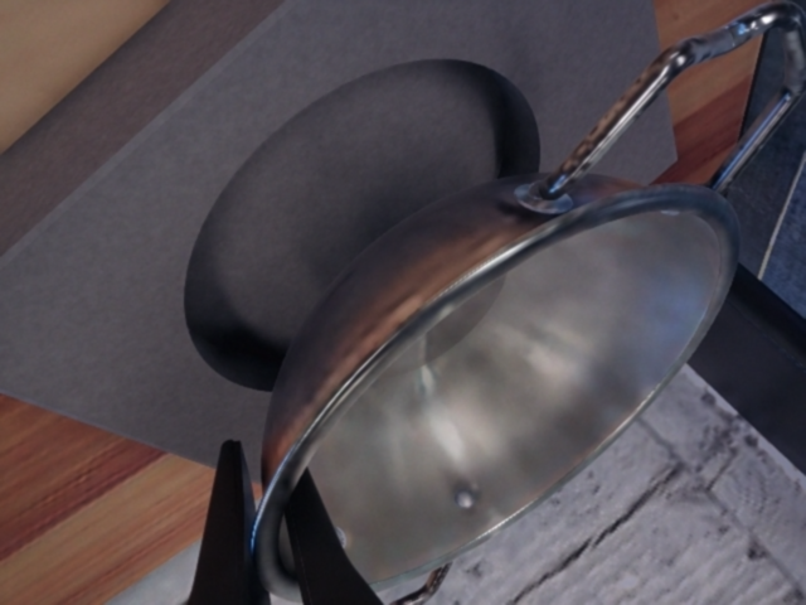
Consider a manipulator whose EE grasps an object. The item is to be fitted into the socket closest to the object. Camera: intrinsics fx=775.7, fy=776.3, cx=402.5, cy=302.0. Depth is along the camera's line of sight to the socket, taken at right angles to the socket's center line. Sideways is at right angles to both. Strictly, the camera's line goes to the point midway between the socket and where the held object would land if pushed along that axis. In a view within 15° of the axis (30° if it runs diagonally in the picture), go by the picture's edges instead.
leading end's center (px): (425, 306)
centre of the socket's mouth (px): (379, 247)
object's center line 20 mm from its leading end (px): (487, 381)
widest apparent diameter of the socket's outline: 415 px
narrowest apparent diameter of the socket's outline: 256 px
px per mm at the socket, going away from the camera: 3.1
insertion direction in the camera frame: [-0.54, -0.65, 0.54]
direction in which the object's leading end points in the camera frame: [-0.53, -0.66, 0.54]
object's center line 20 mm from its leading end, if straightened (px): (488, 380)
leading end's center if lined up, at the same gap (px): (420, 296)
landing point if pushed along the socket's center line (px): (385, 258)

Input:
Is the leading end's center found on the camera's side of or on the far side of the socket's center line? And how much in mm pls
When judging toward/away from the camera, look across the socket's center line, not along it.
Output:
4 mm to the far side

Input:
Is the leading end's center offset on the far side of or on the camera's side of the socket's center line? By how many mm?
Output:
4 mm to the far side
